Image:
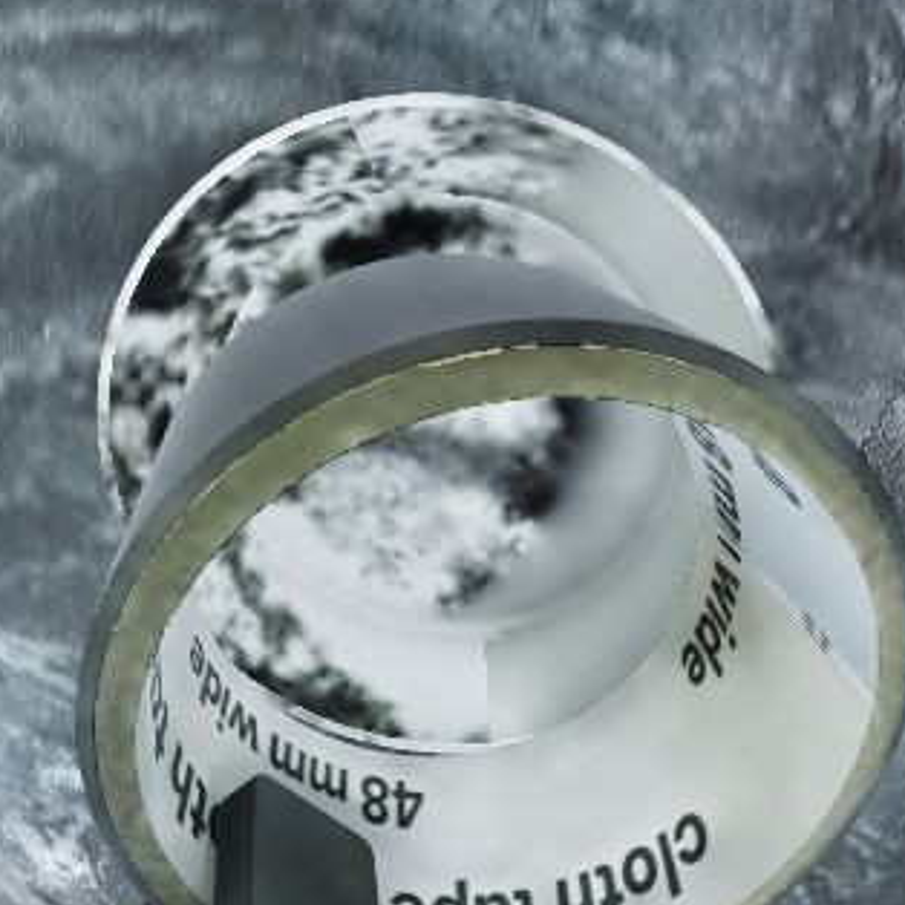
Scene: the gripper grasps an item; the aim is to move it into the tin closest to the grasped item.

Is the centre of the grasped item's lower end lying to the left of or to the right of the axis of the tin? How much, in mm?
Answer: right, 6.4 mm
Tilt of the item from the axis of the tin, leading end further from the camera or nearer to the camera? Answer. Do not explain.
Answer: nearer
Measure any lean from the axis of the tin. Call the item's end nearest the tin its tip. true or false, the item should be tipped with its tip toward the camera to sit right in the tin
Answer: false
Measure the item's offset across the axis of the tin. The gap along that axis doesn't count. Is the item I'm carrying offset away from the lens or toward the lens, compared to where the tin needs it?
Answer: It's offset away from the lens.
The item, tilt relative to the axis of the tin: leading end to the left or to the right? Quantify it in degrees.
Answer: left, 14°
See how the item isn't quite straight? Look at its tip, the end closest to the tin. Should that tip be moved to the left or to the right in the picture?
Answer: Right
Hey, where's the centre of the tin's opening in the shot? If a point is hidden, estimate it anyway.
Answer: (434, 451)
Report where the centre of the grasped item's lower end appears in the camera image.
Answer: (453, 554)
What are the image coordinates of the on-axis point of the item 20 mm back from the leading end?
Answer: (480, 626)
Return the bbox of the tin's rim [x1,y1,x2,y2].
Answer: [110, 104, 776, 741]
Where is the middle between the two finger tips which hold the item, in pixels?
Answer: (263, 853)
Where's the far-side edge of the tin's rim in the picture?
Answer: (370, 733)
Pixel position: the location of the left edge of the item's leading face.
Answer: (146, 522)
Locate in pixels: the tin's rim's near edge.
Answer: (504, 111)
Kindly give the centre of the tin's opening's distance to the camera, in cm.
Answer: 13.3 cm
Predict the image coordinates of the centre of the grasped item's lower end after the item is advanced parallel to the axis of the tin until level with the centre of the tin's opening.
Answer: (459, 514)
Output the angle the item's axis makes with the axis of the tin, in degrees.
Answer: 15°
